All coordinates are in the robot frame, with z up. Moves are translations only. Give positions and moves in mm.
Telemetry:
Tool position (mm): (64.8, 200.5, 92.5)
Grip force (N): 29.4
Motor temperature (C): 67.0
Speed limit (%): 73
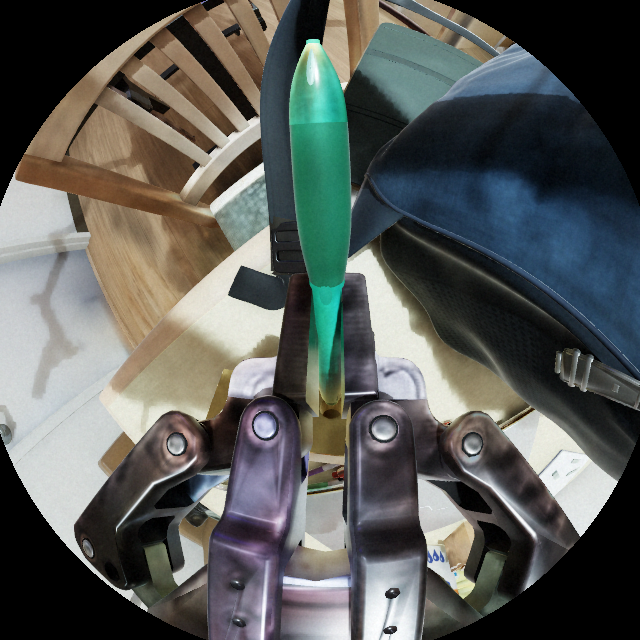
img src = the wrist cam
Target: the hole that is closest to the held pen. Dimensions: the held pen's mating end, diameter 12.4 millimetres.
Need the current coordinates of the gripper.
(64.8, 200.5, 92.5)
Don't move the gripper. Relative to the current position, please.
(0.0, 0.0, 0.0)
